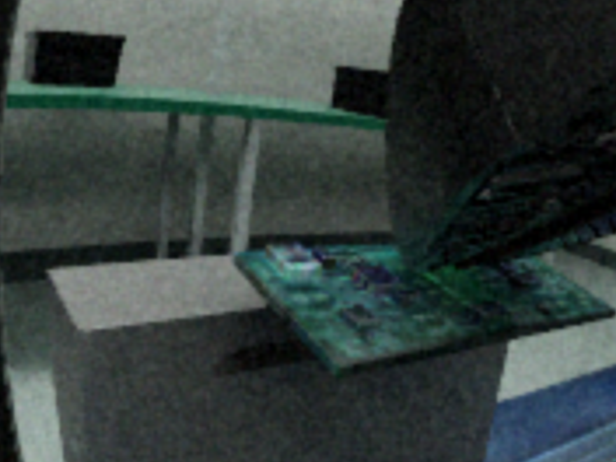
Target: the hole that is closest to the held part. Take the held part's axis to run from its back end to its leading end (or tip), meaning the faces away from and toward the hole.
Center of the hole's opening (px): (369, 337)
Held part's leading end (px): (393, 243)
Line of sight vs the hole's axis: 45°
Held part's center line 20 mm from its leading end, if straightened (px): (467, 276)
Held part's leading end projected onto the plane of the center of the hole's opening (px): (387, 240)
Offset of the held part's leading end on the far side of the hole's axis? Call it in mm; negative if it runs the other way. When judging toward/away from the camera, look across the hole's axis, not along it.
-7.8
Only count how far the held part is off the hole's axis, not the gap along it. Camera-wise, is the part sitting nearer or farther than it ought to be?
nearer
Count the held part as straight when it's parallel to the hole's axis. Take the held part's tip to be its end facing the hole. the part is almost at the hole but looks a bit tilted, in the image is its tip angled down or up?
its tip is angled up.
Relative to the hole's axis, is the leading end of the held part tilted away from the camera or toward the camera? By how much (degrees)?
5° toward
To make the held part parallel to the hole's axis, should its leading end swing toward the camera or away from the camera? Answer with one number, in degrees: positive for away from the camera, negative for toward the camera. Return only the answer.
5
